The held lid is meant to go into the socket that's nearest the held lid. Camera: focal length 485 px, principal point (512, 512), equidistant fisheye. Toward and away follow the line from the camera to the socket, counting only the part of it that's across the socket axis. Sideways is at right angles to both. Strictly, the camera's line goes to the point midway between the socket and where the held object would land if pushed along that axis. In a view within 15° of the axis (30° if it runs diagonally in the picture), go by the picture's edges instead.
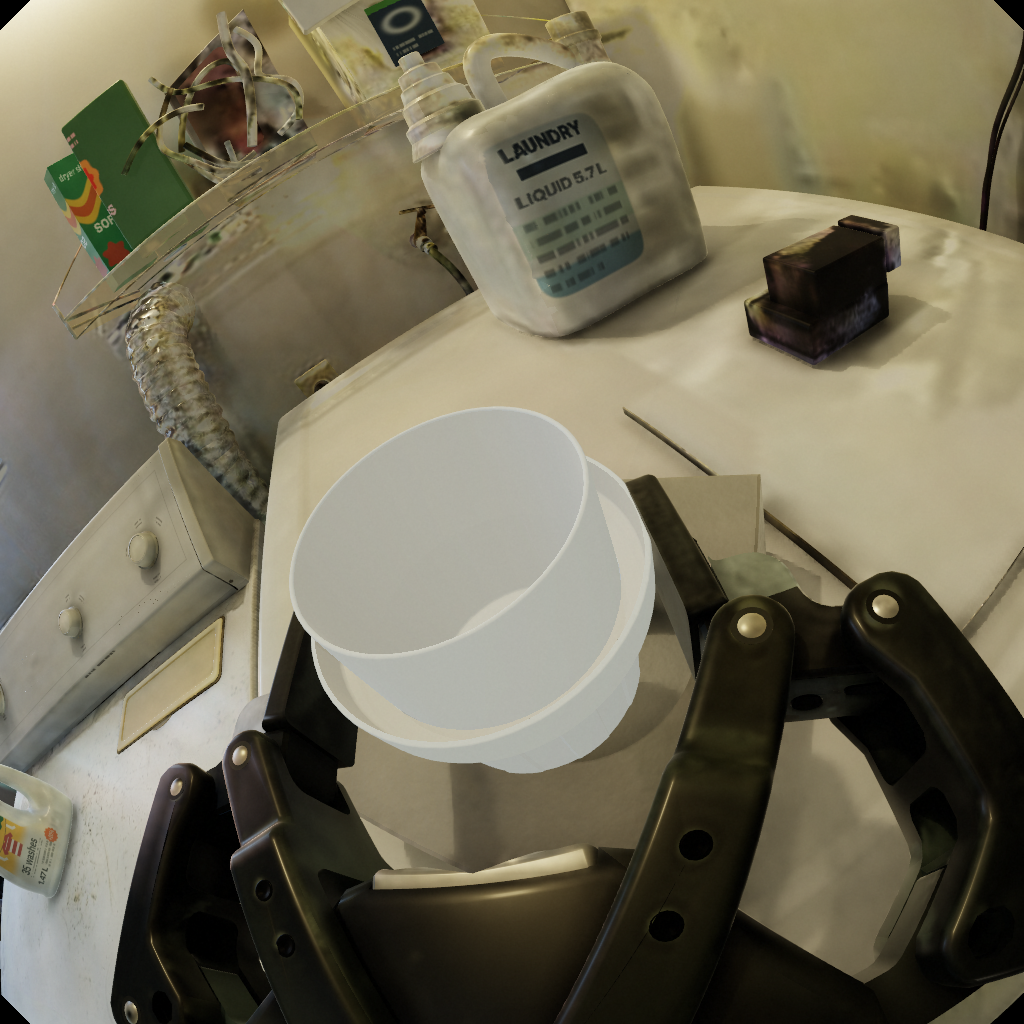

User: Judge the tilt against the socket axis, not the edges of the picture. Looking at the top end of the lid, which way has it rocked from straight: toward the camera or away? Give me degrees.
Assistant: Toward the camera, 4°
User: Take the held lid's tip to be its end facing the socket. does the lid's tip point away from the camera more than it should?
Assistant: yes
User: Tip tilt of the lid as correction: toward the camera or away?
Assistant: As correction, the tip should be tilted 4° toward the camera.
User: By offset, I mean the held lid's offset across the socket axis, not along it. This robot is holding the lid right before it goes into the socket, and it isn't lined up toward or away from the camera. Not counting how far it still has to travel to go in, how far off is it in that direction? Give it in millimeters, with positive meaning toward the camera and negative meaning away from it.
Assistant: +0.8 mm
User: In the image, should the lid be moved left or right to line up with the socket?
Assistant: Right
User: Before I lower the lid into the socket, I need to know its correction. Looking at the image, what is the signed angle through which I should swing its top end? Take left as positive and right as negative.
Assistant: 4°
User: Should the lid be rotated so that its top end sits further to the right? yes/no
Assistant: no
